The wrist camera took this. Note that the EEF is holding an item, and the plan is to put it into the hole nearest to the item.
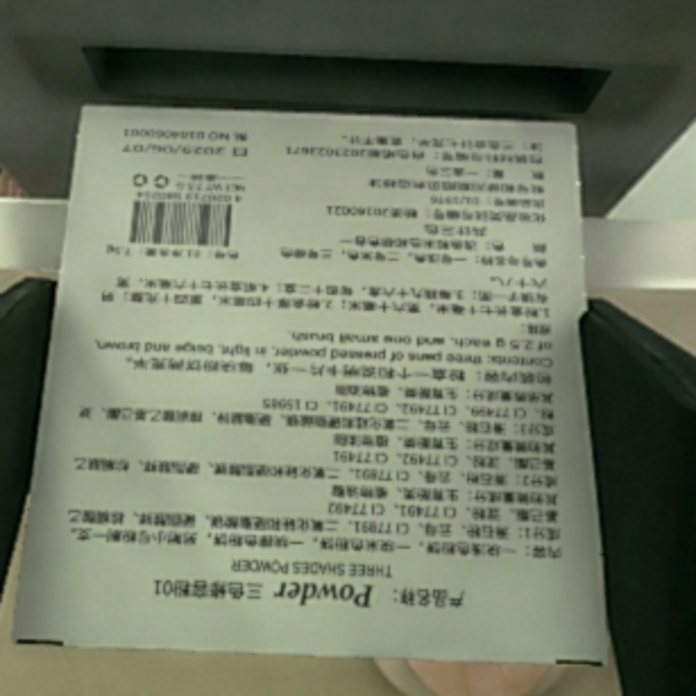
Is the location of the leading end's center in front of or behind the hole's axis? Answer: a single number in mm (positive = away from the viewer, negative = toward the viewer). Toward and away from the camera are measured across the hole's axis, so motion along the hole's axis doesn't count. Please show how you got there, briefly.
Leading end at (327, 132), hole at (344, 81)
Gap along the axis ≈ 4.1 mm
Pushed straight in, it lands at (328, 109)
Its miss has a component of 29.2 px away from the viewer
Scale that way ≈ 2.71 px/mm
Offset = 29.2 / 2.71 = 10.8 mm
So: 10.8
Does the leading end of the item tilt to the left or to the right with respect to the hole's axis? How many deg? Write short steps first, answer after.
Leading end at (327, 132)
50 mm back along its center line: (316, 446)
If it were straight, that would be at (314, 447)
The difference has a component of 2.4 px to the right
At about 6.86 px/mm, that's 2.4 / 6.86 = 0.3 mm
Its tail end leans asin(0.3 / 50) = 0° that way
So: 0 deg
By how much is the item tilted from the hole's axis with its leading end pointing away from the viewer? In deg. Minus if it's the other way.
2
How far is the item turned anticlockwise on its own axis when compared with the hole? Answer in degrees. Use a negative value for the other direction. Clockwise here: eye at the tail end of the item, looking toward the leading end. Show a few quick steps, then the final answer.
Across its leading end, its midline runs from (90, 124) to (565, 141)
Matched to the hole, that would run from (90, 123) to (564, 142)
So it's rolled about 0°
So: 0
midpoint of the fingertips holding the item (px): (323, 272)
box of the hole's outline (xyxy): [79, 44, 614, 114]
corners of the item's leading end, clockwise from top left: (80, 103), (577, 121), (554, 159), (99, 142)
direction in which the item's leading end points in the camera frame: [0.04, -0.94, 0.35]
